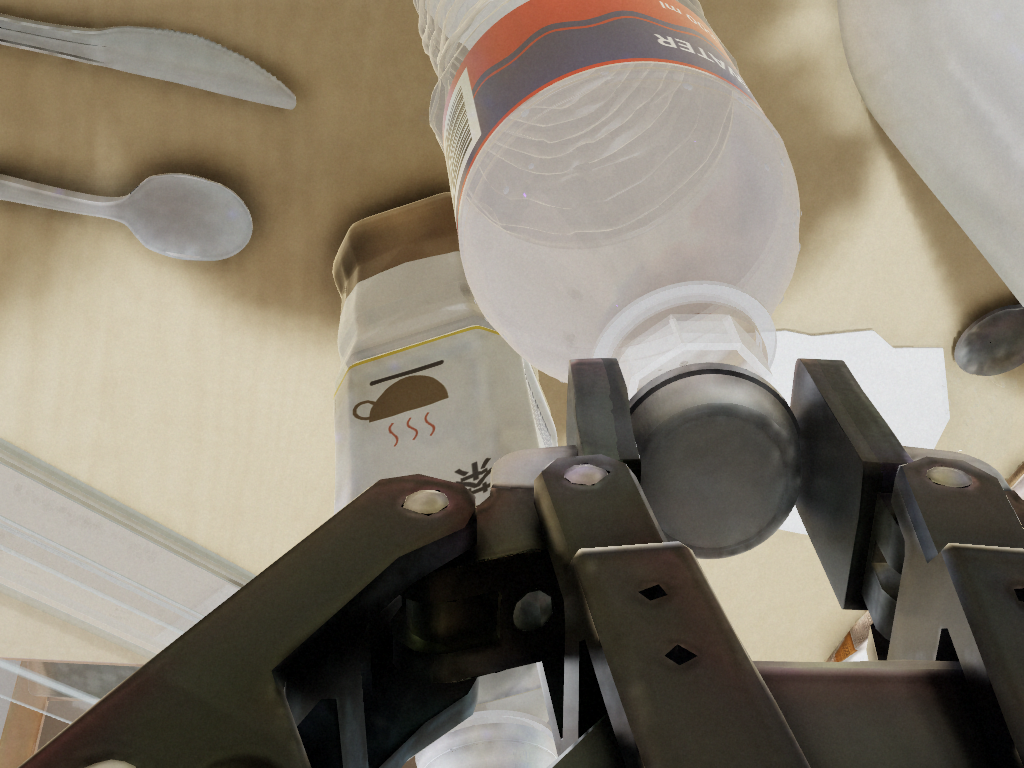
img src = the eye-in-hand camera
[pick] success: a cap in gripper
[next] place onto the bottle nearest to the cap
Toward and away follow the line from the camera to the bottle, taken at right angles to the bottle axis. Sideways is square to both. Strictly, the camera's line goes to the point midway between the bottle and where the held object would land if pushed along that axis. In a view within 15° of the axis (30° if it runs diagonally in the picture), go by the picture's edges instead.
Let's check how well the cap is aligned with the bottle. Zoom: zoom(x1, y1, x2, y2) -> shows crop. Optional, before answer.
zoom(550, 280, 850, 580)
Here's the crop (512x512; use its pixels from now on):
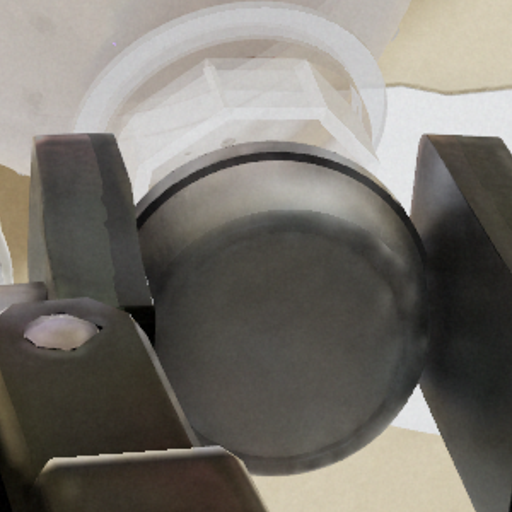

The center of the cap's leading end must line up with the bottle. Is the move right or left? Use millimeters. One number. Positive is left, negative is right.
-2

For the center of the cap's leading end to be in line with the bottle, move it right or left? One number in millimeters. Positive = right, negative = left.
2

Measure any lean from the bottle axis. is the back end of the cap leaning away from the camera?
no

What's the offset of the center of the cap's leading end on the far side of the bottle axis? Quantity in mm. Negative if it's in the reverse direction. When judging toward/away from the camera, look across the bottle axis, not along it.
4

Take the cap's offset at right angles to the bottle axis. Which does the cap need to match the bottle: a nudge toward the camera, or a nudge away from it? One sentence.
It needs a nudge toward the camera.
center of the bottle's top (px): [251, 204]
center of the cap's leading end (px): [262, 295]
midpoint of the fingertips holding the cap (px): [254, 237]
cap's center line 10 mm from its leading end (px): [278, 340]
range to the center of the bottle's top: 17.2 cm
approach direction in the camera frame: [-0.12, -0.66, 0.74]
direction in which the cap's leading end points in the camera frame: [0.03, -0.33, 0.94]
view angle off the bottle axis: 45.7°
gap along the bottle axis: 7 mm
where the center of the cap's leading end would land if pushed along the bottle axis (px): [242, 240]
